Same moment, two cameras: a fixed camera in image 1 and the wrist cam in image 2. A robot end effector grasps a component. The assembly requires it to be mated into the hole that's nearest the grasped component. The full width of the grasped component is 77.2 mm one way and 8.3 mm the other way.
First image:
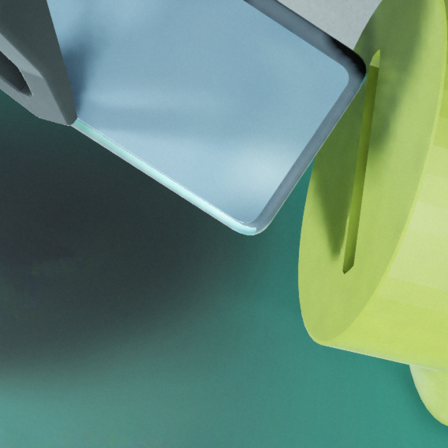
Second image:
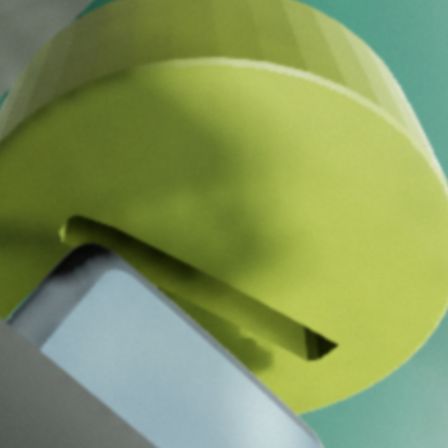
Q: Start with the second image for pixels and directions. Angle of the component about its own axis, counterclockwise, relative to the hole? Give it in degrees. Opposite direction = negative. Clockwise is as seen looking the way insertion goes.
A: 1
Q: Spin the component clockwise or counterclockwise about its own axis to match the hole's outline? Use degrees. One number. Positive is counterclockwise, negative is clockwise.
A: -1
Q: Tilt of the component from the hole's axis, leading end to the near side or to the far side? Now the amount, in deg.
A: Far side, 9°
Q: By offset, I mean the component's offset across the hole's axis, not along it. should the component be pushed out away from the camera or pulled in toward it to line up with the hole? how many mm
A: pulled in toward the camera, 1.7 mm
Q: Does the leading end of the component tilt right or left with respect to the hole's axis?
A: Right
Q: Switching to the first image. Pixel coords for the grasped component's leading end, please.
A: [318, 151]
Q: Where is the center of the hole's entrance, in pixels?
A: [362, 158]
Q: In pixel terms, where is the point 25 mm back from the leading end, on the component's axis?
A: [252, 108]
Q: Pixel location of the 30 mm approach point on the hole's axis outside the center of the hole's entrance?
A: [275, 134]
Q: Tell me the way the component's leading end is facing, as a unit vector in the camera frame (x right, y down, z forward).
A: [0.84, 0.54, 0.07]
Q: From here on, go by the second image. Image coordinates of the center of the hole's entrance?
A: [211, 294]
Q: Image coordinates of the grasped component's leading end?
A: [212, 346]
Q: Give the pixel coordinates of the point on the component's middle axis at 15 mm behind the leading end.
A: [186, 391]
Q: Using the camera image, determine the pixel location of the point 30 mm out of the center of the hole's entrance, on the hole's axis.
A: [210, 398]
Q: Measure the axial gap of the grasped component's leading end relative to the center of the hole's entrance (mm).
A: 14.8 mm
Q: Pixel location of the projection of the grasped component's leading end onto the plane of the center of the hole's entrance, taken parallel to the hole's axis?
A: [212, 299]
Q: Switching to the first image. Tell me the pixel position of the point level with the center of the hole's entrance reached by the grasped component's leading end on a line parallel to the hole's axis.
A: [360, 163]
